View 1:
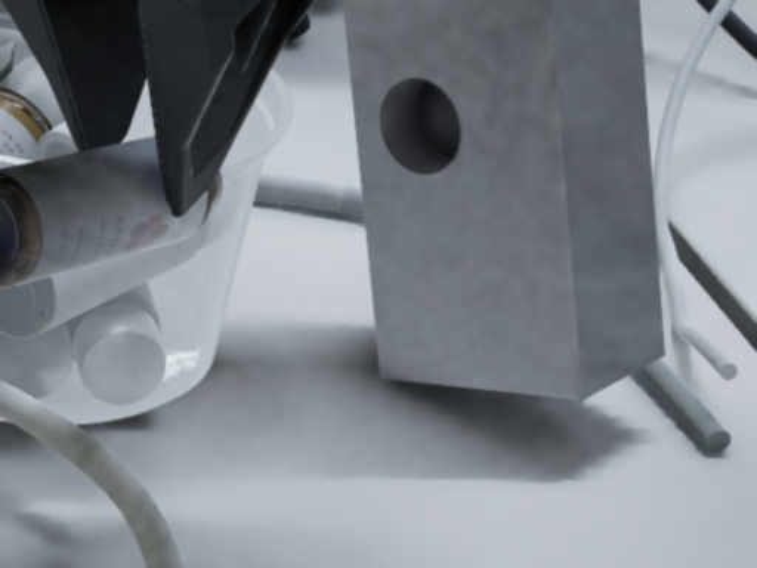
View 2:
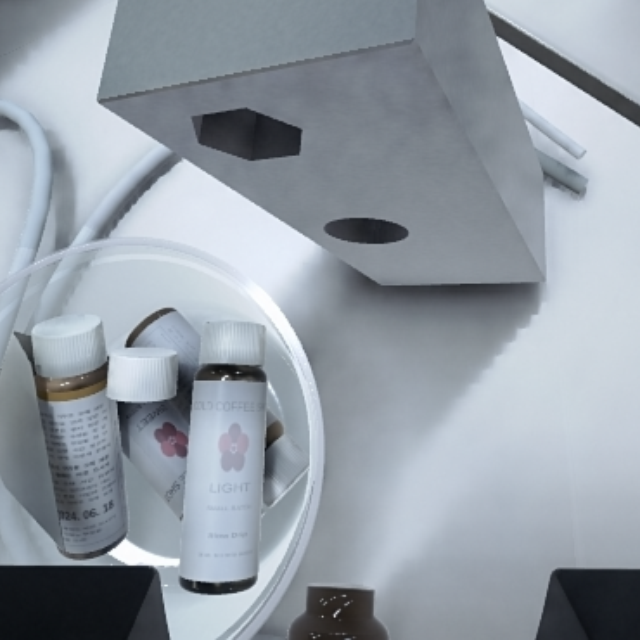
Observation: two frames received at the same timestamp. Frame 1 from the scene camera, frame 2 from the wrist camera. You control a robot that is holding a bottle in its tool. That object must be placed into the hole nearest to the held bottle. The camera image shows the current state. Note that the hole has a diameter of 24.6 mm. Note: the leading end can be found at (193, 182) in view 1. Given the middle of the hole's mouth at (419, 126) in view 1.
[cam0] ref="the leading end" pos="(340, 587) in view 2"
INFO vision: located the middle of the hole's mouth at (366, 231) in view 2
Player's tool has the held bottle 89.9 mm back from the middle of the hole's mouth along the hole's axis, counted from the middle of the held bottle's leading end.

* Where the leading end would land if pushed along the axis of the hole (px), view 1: (423, 103)
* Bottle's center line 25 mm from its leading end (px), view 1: (124, 199)
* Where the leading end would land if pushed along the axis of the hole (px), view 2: (364, 224)

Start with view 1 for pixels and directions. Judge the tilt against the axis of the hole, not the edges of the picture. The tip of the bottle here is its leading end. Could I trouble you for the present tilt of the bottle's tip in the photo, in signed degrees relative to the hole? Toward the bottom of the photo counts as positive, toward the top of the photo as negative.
+3.3°

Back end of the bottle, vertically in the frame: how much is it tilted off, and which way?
3.3°, up
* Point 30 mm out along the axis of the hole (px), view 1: (348, 151)
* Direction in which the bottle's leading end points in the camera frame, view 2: [0.06, -0.92, 0.39]

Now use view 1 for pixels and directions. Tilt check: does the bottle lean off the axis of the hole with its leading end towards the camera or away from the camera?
Away

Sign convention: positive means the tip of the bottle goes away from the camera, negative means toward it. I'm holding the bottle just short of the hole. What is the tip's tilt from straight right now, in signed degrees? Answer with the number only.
4.4
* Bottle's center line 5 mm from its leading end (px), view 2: (339, 611)
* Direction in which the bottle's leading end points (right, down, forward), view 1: [0.54, -0.18, 0.82]
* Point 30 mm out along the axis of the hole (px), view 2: (359, 335)

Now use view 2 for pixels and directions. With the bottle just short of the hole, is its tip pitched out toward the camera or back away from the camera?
Back away from the camera

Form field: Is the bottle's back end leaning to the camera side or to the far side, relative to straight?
The back end leans 5.4° to the camera side.
